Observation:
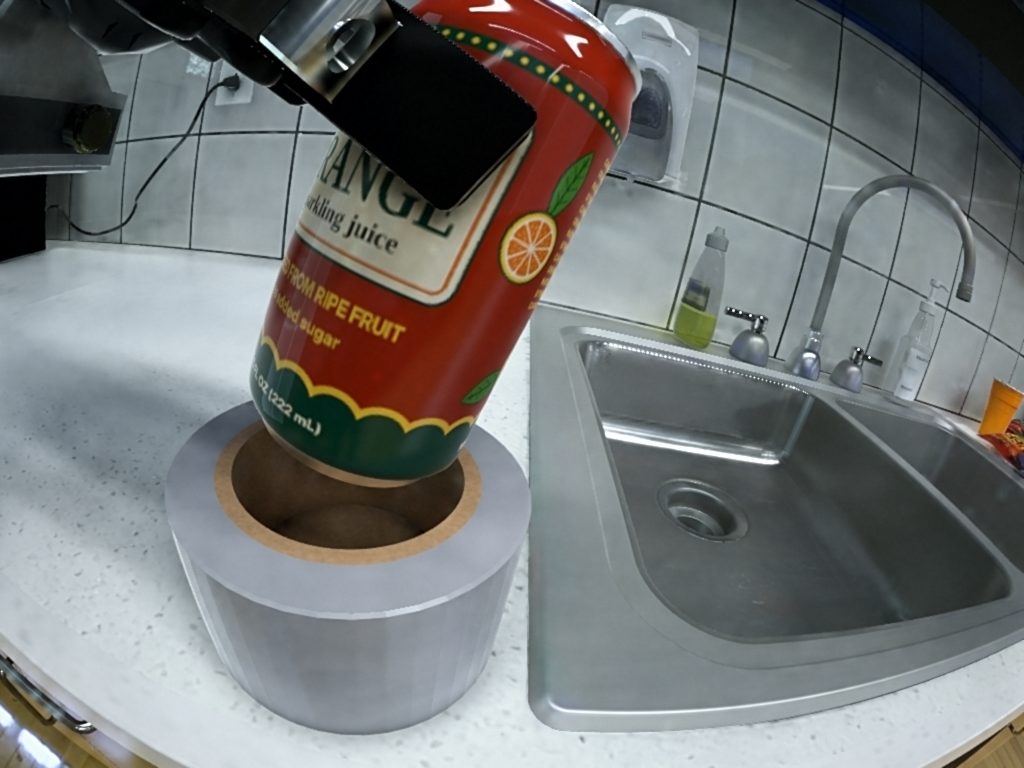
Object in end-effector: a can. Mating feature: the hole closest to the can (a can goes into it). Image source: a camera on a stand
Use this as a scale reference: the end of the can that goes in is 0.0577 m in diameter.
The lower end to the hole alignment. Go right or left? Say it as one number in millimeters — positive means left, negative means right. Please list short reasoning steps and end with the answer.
Lower end at (349, 427), hole at (348, 465)
Gap along the axis ≈ 10.0 mm
Pushed straight in, it lands at (348, 458)
Its miss has a component of 0.5 px right
Scale that way ≈ 3.66 px/mm
Offset = 0.5 / 3.66 = 0.1 mm
So: +0.1
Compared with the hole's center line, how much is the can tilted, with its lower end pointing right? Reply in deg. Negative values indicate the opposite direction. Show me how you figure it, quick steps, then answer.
Lower end at (349, 427)
50 mm back along its center line: (423, 246)
If it were straight, that would be at (364, 230)
The difference has a component of 60.3 px right
At about 4.38 px/mm, that's 60.3 / 4.38 = 13.8 mm
Its tail end leans asin(13.8 / 50) = 16° that way, so its lower end points left
So: -16
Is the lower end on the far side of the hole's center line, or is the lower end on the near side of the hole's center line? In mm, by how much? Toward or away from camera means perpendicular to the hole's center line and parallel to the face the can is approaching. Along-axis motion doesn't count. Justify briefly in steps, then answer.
Lower end at (349, 427), hole at (348, 465)
Gap along the axis ≈ 10.0 mm
Pushed straight in, it lands at (348, 458)
Its miss has a component of 6.7 px to the far side
Scale that way ≈ 2.09 px/mm
Offset = 6.7 / 2.09 = 3.2 mm
So: 3.2 mm to the far side
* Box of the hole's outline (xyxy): [231, 410, 463, 548]
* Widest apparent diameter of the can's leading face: 186 px
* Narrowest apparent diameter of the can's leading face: 96 px
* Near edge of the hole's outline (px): (349, 549)
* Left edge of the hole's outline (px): (233, 460)
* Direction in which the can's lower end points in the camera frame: [-0.45, 0.85, 0.29]
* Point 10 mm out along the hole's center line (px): (348, 433)
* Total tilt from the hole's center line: 16°
